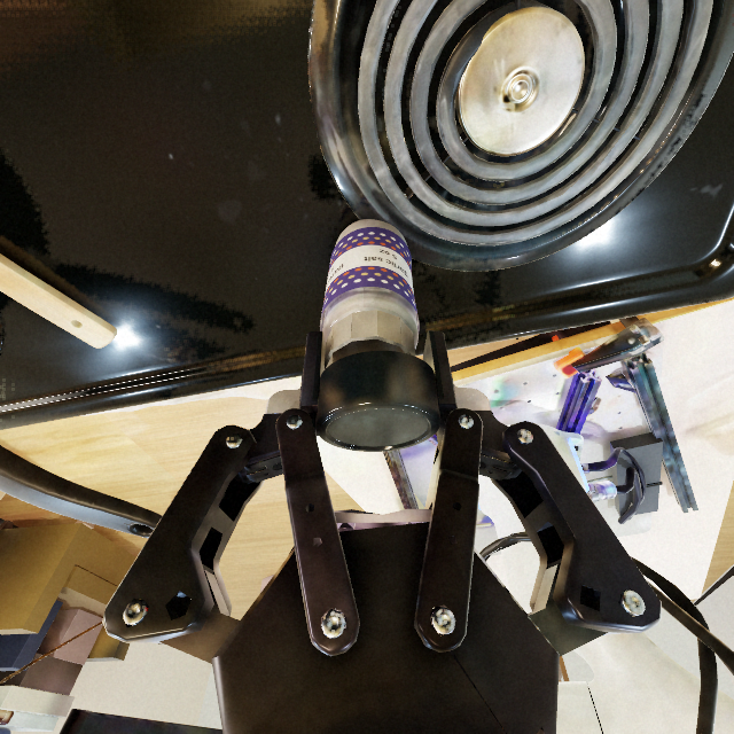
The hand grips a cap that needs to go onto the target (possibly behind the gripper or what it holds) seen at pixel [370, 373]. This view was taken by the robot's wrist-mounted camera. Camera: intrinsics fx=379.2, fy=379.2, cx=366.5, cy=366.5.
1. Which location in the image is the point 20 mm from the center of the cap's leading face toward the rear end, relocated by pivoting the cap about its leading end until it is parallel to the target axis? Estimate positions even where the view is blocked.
(378, 421)
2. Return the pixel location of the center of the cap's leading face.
(377, 381)
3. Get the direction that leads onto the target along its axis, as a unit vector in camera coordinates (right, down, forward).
[0.01, -0.68, 0.73]
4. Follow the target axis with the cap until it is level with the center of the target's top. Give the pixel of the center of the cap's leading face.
(377, 367)
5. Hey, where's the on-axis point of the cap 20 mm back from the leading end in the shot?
(378, 429)
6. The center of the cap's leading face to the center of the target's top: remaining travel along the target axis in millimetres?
8 mm
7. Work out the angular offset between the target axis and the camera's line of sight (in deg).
44 degrees
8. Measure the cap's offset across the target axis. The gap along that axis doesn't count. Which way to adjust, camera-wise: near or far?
Far.
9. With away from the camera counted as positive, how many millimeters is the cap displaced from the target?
-3 mm
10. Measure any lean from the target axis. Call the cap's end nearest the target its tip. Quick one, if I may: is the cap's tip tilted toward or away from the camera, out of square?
Toward
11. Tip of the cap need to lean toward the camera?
No
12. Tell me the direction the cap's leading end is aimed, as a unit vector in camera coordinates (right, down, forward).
[0.00, -0.84, 0.54]
